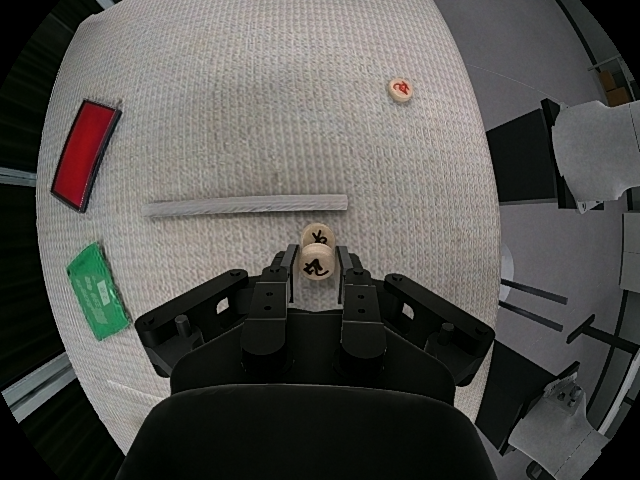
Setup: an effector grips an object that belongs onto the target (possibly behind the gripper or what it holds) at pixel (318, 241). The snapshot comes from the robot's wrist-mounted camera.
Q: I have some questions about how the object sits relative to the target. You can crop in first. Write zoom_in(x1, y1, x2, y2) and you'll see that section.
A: zoom_in(260, 180, 360, 280)
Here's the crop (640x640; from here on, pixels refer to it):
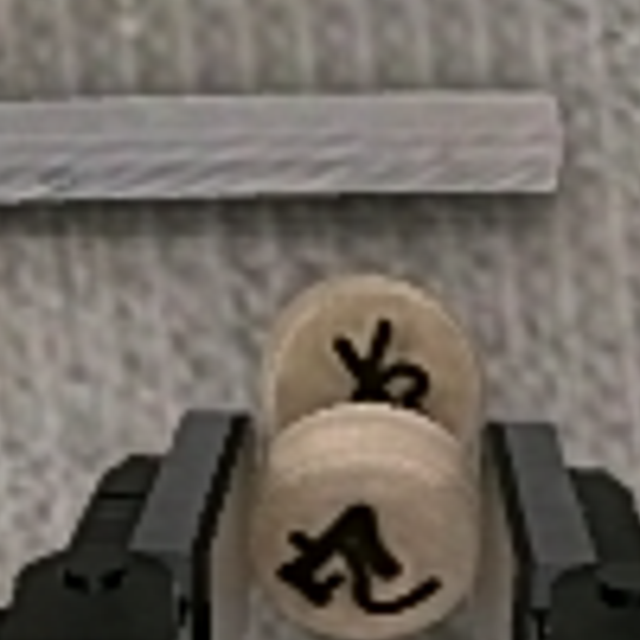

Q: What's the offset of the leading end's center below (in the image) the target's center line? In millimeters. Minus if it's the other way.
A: 9.8

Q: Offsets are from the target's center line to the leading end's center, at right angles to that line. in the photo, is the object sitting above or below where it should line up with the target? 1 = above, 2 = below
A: 2

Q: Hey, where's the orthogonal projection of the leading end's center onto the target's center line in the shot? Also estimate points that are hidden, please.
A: (383, 399)

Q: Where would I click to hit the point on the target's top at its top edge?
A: (376, 286)

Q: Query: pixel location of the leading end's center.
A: (366, 492)

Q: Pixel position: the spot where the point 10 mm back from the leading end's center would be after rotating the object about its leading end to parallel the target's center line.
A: (373, 506)

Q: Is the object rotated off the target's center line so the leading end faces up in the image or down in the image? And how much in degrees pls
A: up, 27.8°

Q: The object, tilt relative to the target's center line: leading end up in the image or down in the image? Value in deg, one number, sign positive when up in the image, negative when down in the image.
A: 27.8

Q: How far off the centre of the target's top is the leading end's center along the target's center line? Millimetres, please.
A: Can't tell exactly from nearly end-on: about 1 to 20 mm. A side view would settle it.

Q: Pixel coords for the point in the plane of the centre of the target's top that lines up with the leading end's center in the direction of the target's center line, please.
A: (360, 481)

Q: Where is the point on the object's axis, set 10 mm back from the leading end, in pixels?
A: (364, 550)

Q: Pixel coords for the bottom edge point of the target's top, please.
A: (376, 498)

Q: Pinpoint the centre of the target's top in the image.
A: (376, 393)

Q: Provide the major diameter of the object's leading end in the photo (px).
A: 225 px

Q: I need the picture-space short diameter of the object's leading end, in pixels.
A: 182 px

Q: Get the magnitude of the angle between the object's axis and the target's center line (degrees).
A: 28.2°
